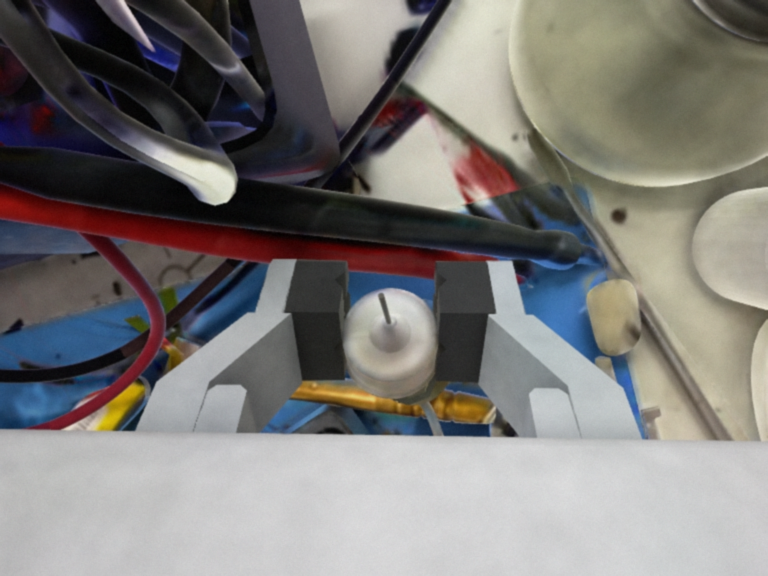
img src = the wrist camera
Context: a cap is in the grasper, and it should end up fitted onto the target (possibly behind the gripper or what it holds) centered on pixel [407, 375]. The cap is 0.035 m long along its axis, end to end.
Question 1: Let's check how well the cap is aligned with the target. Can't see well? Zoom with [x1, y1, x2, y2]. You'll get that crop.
[200, 180, 590, 570]
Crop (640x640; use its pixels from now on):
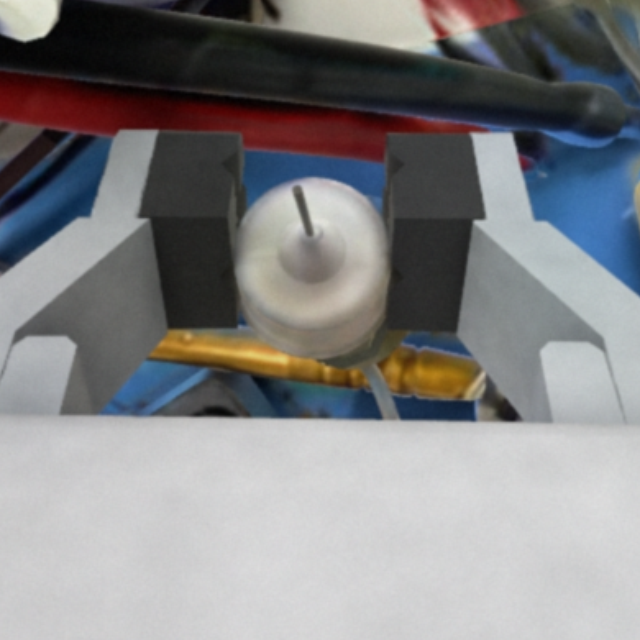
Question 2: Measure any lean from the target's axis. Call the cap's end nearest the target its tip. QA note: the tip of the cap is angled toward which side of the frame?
Left
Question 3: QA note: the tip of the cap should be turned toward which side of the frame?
Right
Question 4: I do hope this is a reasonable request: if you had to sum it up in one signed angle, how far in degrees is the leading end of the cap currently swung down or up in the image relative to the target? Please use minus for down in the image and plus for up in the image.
-25.9°
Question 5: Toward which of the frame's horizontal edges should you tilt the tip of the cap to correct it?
Toward the top edge
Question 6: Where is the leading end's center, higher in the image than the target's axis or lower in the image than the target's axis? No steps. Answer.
higher
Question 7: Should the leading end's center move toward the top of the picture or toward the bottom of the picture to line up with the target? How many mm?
down, 8.8 mm
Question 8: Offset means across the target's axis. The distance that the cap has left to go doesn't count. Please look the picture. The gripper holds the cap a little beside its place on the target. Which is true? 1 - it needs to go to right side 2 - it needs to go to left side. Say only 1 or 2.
1
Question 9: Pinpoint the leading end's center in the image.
(314, 278)
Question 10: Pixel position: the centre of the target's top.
(340, 320)
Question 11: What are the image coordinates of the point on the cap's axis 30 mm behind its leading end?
(307, 199)
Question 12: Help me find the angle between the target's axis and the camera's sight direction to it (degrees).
15.2°
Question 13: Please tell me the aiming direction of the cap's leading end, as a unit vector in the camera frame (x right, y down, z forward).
[0.03, 0.35, 0.94]
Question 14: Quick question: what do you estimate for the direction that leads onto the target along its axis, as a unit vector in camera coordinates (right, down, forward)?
[0.13, -0.10, 0.99]
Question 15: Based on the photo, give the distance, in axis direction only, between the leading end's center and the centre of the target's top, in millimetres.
14.0 mm
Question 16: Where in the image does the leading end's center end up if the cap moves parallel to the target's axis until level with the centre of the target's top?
(325, 257)
